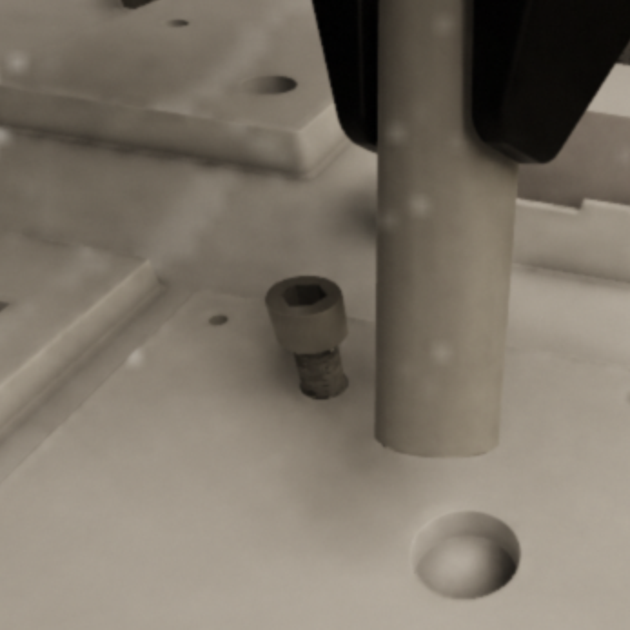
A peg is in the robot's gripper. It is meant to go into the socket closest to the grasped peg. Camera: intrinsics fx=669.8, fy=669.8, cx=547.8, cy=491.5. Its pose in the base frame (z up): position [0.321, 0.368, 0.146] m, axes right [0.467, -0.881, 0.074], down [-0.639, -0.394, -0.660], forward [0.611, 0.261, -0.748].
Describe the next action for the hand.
Tilt the peg's top 5° to the left and 29° toward the viewer, pivoting on its lower end. Move the peg 3.2 mm to the right. Then push it straight in.
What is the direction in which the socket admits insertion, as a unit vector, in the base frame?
[0.00, 0.00, -1.00]
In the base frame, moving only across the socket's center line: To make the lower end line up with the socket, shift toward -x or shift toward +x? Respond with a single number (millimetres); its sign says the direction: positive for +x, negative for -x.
1.5
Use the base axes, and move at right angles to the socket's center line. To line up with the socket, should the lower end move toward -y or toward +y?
-y
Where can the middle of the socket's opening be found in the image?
(465, 552)
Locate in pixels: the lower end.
(437, 441)
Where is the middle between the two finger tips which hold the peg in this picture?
(461, 156)
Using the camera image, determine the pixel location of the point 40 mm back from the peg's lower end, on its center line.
(451, 98)
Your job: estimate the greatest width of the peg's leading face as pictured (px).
124 px
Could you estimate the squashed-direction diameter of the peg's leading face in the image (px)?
32 px
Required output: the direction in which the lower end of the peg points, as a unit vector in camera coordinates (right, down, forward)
[-0.09, 0.94, 0.32]
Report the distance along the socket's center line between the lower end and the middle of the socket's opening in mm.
24.2 mm
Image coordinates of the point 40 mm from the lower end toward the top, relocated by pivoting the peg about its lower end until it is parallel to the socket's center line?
(414, 113)
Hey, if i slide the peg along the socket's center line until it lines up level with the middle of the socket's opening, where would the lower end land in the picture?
(445, 550)
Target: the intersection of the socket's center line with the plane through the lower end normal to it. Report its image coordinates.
(462, 443)
